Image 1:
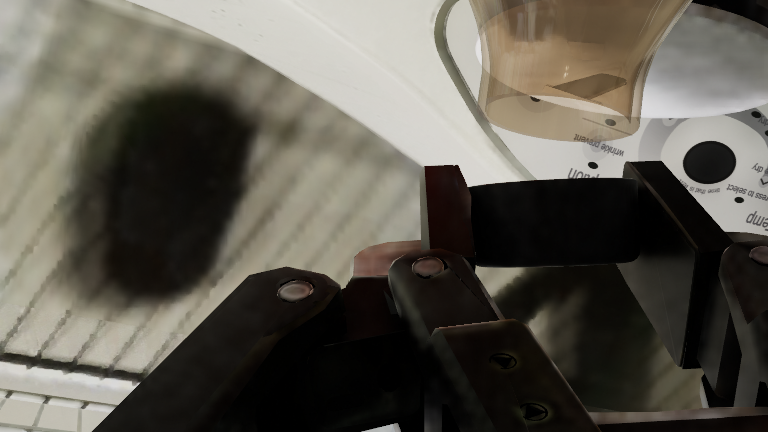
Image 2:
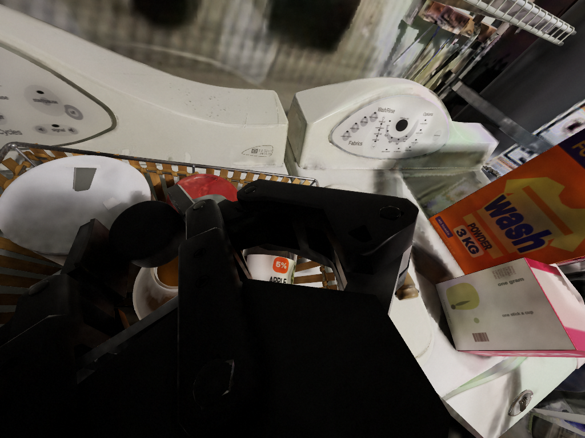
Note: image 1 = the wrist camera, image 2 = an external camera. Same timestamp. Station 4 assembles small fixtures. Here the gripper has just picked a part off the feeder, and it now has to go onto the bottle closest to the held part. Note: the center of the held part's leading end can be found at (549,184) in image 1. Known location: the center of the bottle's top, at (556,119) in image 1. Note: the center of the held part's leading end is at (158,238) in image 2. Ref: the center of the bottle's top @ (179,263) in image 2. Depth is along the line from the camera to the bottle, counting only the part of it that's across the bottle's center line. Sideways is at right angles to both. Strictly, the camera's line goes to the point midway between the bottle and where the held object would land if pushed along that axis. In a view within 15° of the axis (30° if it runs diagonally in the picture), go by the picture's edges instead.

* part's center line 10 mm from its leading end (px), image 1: (551,241)
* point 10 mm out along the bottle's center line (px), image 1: (547,179)
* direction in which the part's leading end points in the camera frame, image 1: [-0.04, -1.00, 0.03]
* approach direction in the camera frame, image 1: [0.18, -0.97, 0.15]
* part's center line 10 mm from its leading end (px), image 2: (147,229)
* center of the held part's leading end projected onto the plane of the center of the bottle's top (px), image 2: (161,244)
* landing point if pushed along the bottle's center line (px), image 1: (555,142)
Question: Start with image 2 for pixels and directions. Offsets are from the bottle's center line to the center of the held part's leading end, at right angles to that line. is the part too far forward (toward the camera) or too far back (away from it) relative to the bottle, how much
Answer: too far back, 13.7 mm
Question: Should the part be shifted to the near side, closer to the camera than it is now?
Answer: Yes
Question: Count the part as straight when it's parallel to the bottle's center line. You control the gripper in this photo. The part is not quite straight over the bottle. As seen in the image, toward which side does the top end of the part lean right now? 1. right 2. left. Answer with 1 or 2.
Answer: 2
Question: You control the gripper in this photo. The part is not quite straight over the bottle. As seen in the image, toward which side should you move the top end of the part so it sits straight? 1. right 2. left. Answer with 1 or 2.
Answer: 1
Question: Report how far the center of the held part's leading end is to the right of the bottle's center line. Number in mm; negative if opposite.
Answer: -3.0
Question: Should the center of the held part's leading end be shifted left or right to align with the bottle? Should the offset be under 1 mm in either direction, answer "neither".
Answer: right
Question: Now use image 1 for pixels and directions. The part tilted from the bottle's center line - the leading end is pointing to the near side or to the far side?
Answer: near side
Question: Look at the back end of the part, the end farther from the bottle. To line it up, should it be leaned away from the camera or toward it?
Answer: Toward it
